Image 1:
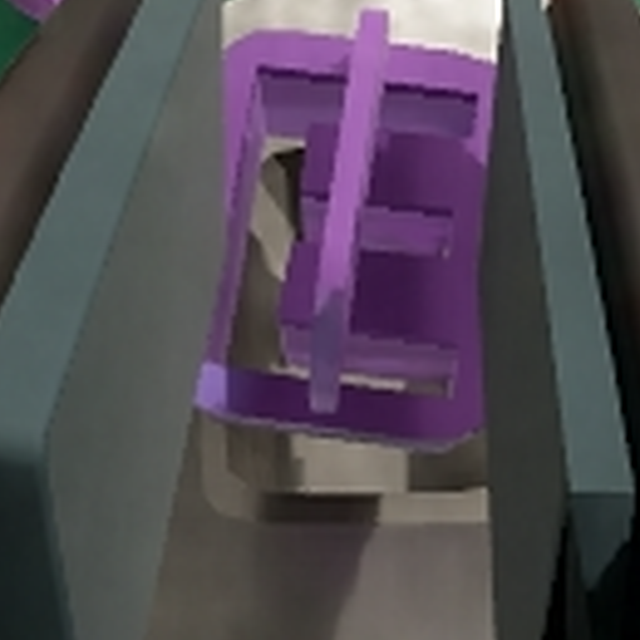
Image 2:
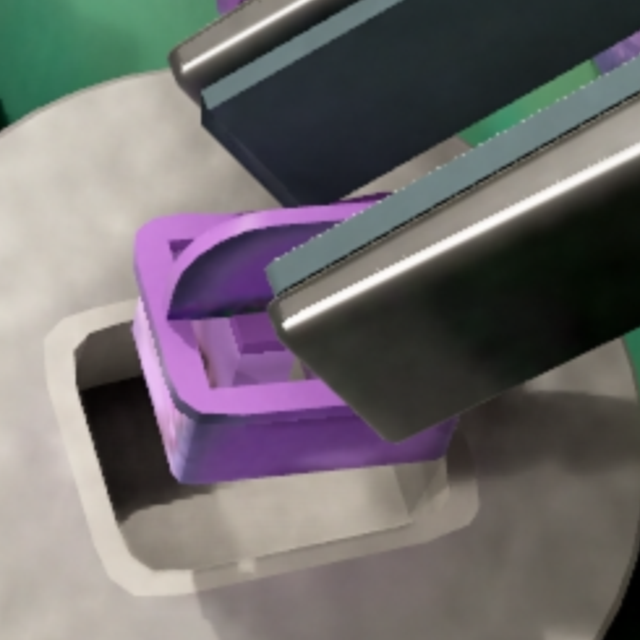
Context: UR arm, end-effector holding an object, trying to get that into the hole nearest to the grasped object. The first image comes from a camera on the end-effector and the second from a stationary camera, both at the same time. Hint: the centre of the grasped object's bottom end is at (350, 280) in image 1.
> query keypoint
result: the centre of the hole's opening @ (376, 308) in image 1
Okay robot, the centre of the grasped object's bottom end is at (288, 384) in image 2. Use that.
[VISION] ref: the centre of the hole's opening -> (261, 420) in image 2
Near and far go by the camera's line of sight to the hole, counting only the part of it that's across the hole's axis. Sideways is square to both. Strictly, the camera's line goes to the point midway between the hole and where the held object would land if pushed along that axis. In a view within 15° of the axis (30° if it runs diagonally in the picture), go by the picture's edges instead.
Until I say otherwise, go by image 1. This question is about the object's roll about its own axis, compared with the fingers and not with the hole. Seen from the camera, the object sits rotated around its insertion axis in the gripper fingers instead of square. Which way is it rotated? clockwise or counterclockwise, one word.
clockwise
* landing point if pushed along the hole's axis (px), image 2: (269, 421)
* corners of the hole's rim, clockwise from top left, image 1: (246, 150), (525, 132), (526, 490), (218, 493)

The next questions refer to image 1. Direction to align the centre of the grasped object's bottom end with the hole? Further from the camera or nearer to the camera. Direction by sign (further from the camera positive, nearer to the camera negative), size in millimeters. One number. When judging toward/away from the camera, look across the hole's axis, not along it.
0.5
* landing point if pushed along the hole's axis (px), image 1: (373, 317)
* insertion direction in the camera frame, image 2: [-0.22, 0.44, 0.87]
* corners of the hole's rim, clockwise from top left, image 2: (58, 328), (382, 266), (463, 512), (134, 583)
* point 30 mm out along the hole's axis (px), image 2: (334, 274)

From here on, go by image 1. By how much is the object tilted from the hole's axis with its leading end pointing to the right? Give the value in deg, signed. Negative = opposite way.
-9.9
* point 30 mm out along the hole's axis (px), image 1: (269, 131)
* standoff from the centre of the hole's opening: 8.0 mm
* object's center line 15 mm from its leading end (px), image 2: (320, 274)

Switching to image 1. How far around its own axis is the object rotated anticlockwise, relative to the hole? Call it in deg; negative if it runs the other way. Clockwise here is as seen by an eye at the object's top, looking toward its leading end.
-5.5

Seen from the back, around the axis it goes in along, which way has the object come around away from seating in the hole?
Clockwise

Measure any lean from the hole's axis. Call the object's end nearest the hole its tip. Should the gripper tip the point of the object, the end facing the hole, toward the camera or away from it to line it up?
Toward the camera

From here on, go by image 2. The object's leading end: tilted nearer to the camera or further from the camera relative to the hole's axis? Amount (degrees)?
12.0 degrees nearer
